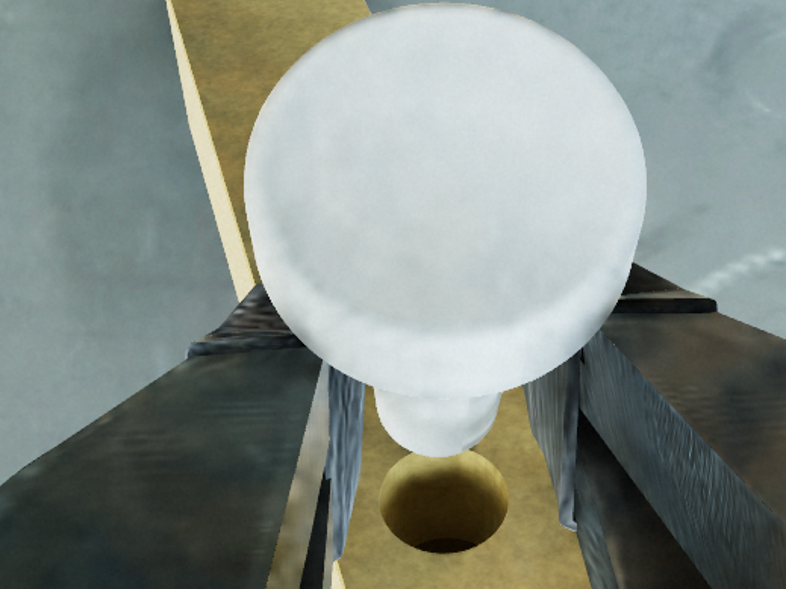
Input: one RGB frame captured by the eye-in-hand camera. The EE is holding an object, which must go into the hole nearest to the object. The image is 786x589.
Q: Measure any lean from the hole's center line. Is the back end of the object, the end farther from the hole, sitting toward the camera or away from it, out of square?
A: Toward the camera
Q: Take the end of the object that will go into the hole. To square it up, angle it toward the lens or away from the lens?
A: Toward the lens
